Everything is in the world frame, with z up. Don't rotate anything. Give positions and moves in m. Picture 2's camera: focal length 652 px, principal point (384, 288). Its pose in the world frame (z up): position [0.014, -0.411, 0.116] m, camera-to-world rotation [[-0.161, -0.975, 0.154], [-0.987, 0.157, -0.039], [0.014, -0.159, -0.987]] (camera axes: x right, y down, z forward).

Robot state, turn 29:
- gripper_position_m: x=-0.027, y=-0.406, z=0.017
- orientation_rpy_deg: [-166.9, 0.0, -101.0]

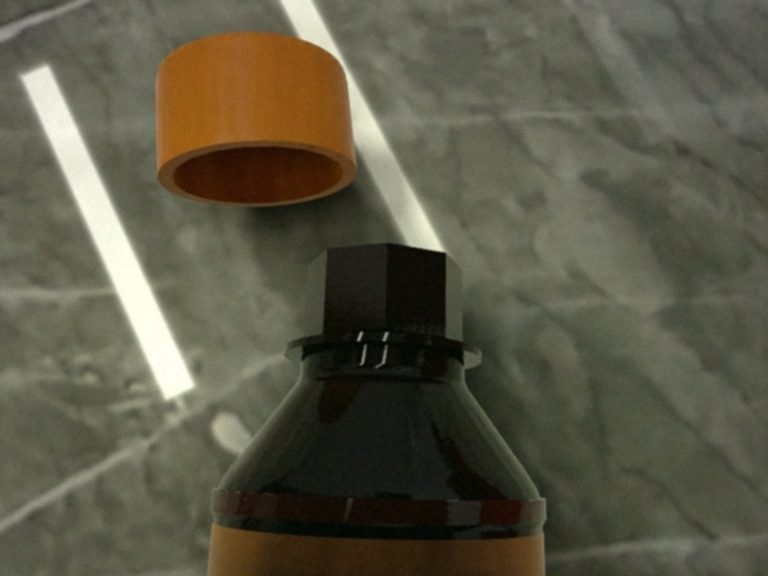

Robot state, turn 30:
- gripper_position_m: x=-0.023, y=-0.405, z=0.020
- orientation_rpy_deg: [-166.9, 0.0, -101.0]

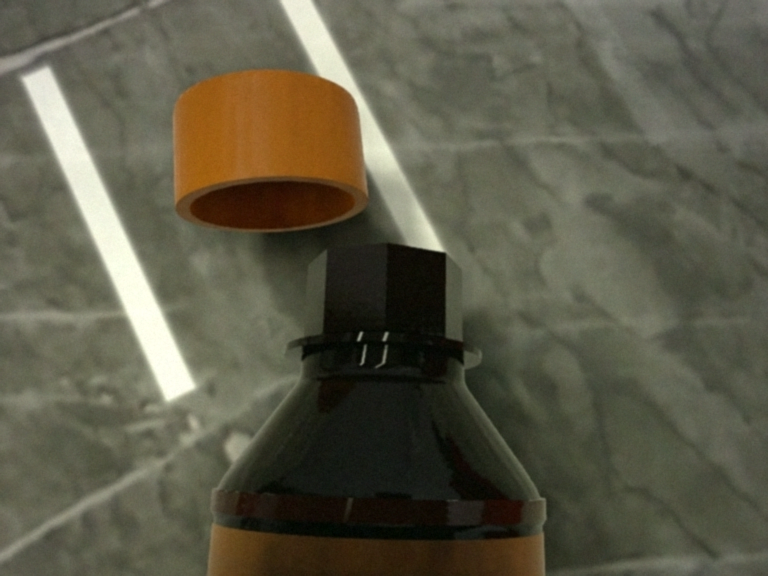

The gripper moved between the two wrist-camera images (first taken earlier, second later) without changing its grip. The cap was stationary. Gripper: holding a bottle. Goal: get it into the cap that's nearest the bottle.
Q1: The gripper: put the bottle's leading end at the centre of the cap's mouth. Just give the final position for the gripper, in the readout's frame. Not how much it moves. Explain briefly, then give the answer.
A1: Now at x=-0.023, y=-0.405, z=0.020
Move by x=0.011, y=0.015, z=0.002
x: -0.023 + 0.011 = -0.012
y: -0.405 + 0.015 = -0.390
z: 0.020 + 0.002 = 0.022
So: x=-0.012, y=-0.390, z=0.022

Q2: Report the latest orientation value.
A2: [-166.9, 0.0, -101.0]
